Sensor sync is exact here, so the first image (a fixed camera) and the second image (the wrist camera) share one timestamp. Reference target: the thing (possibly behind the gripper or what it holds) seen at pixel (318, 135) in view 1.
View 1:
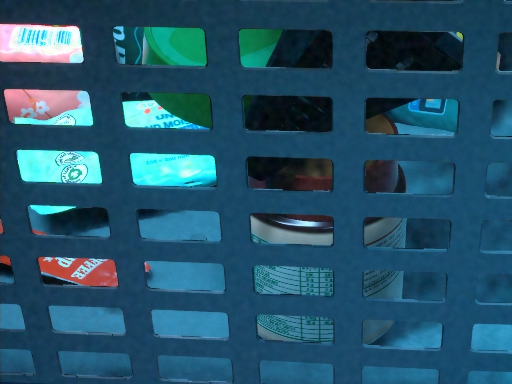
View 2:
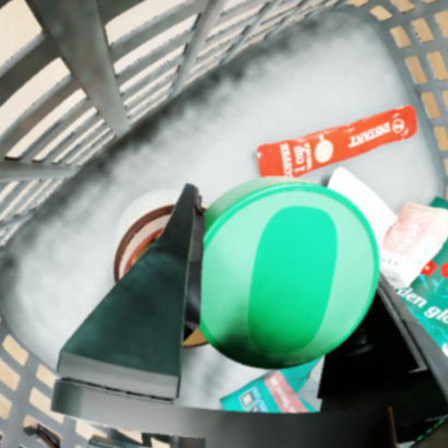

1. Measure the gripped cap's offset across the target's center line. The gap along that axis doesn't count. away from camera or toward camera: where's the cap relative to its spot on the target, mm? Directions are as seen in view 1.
away from camera, 8.5 mm
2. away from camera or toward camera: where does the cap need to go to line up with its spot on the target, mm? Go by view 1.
toward camera, 8.5 mm
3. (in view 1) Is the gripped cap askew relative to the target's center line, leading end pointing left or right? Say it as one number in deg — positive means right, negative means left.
-6.3
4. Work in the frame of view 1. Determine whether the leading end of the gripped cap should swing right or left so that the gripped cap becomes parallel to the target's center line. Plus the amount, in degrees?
Right, 6.3°
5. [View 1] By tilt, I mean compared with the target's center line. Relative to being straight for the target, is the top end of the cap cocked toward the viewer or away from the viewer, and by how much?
Toward the viewer, 7.1°
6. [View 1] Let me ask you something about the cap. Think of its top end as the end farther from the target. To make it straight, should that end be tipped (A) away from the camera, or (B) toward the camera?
A
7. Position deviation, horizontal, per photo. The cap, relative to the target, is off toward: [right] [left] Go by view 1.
Left
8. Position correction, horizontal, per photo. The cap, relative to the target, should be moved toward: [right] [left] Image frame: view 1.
Right
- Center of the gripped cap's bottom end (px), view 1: [233, 74]
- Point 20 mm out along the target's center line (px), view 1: [318, 88]
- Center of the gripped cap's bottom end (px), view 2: [275, 265]
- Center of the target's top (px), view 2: [190, 289]
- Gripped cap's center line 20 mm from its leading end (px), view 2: [293, 286]
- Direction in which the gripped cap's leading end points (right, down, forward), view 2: [-0.33, -0.19, 0.92]
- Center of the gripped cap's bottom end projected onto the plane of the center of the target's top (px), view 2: [252, 249]
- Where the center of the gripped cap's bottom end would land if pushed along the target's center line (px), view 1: [236, 125]
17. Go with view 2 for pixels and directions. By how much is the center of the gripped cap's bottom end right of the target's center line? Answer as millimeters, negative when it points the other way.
28.9
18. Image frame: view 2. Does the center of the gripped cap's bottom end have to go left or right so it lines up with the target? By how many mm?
Left, 28.9 mm
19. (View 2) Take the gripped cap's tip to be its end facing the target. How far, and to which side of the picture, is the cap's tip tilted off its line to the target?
9.3° to the right
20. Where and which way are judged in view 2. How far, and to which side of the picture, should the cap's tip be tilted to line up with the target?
9.3° to the left
